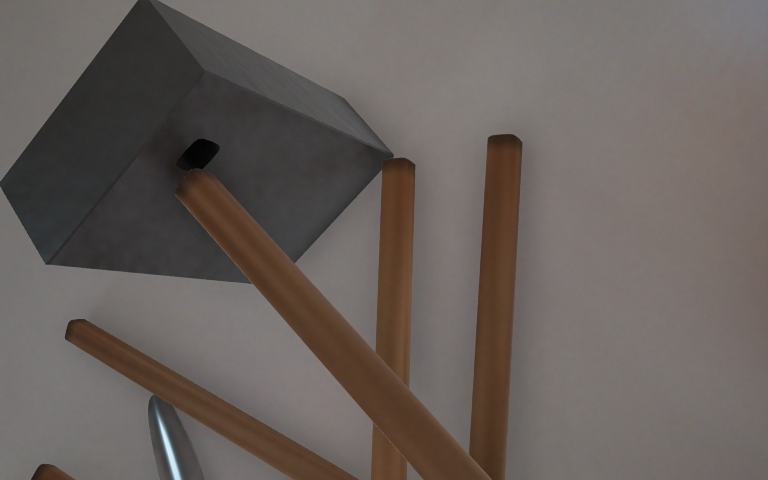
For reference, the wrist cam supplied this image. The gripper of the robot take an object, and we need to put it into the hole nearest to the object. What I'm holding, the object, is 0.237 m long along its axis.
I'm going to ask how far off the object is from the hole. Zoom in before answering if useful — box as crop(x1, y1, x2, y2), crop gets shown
crop(90, 100, 300, 310)
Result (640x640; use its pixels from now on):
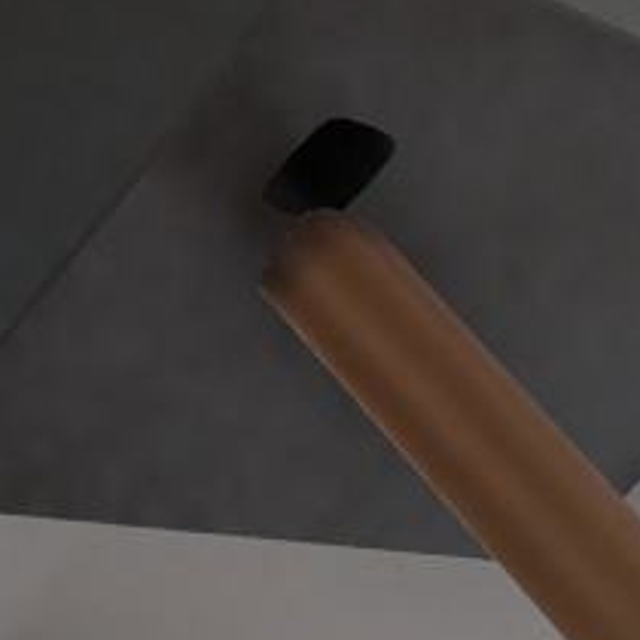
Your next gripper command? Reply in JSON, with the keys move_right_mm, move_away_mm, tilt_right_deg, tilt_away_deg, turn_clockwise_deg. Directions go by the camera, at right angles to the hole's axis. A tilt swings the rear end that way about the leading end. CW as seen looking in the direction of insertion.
{"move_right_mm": 4.2, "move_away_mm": -3.1, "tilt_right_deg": -5, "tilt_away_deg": 0, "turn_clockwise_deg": 0}
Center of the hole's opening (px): x=330, y=170
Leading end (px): x=310, y=249
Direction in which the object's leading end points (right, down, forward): [-0.65, -0.66, 0.38]
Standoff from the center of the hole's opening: 2 mm
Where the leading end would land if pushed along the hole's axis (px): x=294, y=227
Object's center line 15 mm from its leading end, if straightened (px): x=423, y=405
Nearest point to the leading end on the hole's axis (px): x=346, y=192
